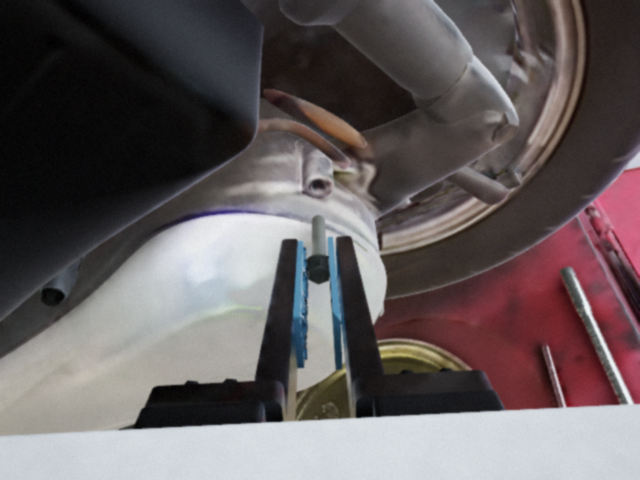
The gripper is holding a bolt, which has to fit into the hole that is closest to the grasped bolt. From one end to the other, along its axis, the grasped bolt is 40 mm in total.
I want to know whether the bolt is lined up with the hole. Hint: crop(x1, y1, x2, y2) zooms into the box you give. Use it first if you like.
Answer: crop(240, 140, 390, 290)
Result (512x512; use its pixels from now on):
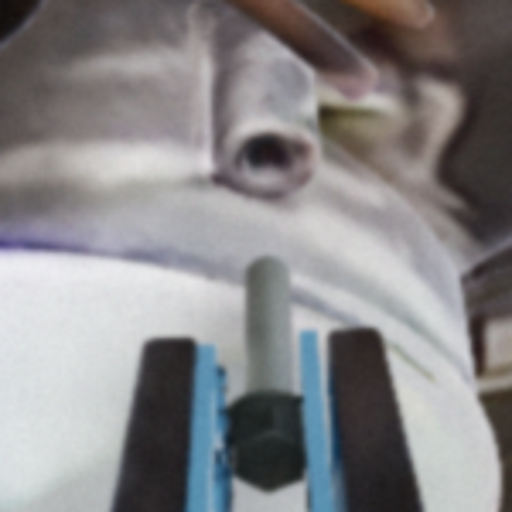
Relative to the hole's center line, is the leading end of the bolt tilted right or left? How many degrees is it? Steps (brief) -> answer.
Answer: Leading end at x=267, y=273
30 mm back along its center line: x=269, y=410
If it were straight, that would be at x=273, y=455
The difference has a component of 2.7 px left
At about 8.5 px/mm, that's 2.7 / 8.5 = 0.3 mm
Its tail end leans asin(0.3 / 30) = 1° that way, so its leading end points right
Answer: right, 1°
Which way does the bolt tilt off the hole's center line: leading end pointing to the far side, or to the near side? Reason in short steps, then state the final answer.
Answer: If it were straight, the bolt would be seen about 46° from end-on
It's seen about 32° from end-on
Its tail end leans 46 - 32 = 14° to the near side, so its leading end points to the far side
Answer: far side
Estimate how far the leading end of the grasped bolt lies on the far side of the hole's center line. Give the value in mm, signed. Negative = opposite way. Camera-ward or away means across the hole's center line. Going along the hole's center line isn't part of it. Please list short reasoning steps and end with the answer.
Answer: Leading end at x=267, y=273, hole at x=265, y=162
Gap along the axis ≈ 17.9 mm
Pushed straight in, it lands at x=264, y=179
Its miss has a component of 16.7 px to the far side
Scale that way ≈ 5.36 px/mm
Offset = 16.7 / 5.36 = 3.1 mm
Answer: 3.1
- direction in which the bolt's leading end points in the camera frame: [-0.01, -0.57, 0.82]
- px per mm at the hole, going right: 7.3
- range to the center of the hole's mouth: 23.1 cm
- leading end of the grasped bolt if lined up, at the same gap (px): x=269, y=256
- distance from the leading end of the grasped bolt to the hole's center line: 3.1 mm
